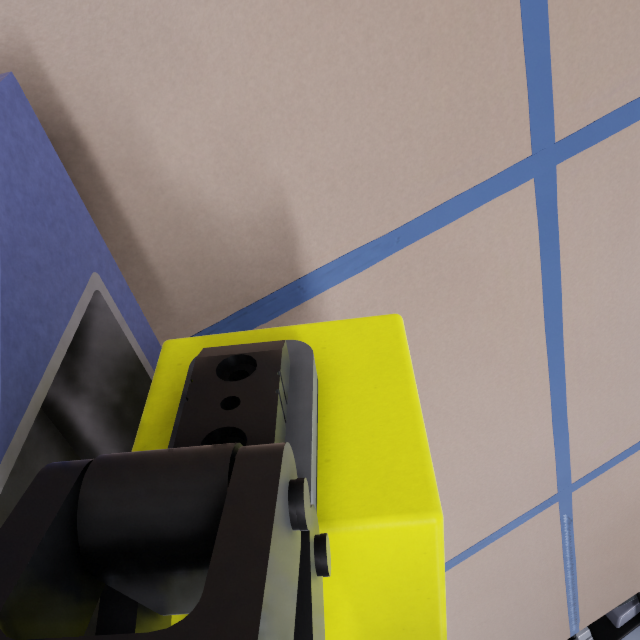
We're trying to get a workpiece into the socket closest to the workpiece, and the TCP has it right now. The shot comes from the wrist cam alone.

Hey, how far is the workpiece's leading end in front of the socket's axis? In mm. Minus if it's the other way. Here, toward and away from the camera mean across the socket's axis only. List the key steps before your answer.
Leading end at (172, 513), socket at (118, 495)
Gap along the axis ≈ 6.1 mm
Pushed straight in, it lands at (144, 516)
Its miss has a component of 25.0 px away from the viewer
Scale that way ≈ 2.53 px/mm
Offset = 25.0 / 2.53 = 9.9 mm
Final answer: -9.9
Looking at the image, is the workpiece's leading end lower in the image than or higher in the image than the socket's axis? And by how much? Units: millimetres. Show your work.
Leading end at (172, 513), socket at (118, 495)
Gap along the axis ≈ 6.1 mm
Pushed straight in, it lands at (144, 516)
Its miss has a component of 23.6 px toward the bottom of the picture
Scale that way ≈ 5.43 px/mm
Offset = 23.6 / 5.43 = 4.3 mm
Final answer: 4.3 mm lower
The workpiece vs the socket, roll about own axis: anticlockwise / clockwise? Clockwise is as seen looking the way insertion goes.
Clockwise
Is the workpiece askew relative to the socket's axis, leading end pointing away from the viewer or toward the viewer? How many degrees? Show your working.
Leading end at (172, 513)
30 mm back along its center line: (325, 498)
If it were straight, that would be at (322, 499)
The difference has a component of 3.8 px away from the viewer
At about 1.07 px/mm, that's 3.8 / 1.07 = 3.6 mm
Its rear end leans asin(3.6 / 30) = 7° that way, so its leading end points toward the viewer
Final answer: 7° toward
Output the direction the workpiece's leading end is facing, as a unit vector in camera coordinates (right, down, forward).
[-0.99, 0.12, 0.06]
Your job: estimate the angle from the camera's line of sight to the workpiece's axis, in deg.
72
